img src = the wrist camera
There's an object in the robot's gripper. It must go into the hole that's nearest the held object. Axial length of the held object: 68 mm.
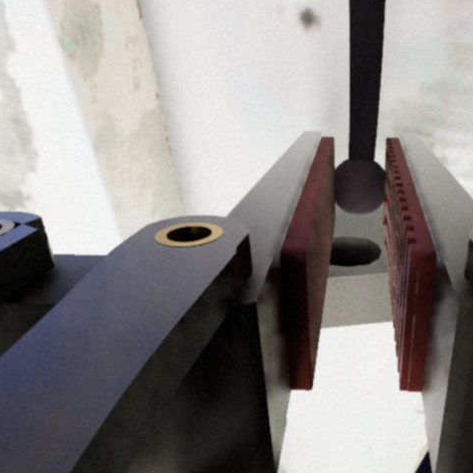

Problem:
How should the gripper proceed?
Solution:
Tilt the object's tail end 5 degrees towards the camera, pivoting on its leading end. Shift the object 0.33 cm left and 0.32 cm away from the camera. Then push it straight in.
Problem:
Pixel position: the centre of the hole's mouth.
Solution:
(347, 251)
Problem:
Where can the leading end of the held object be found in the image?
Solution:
(359, 213)
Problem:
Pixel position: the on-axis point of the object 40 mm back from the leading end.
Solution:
(360, 33)
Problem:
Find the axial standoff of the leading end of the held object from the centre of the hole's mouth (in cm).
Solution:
1.34 cm
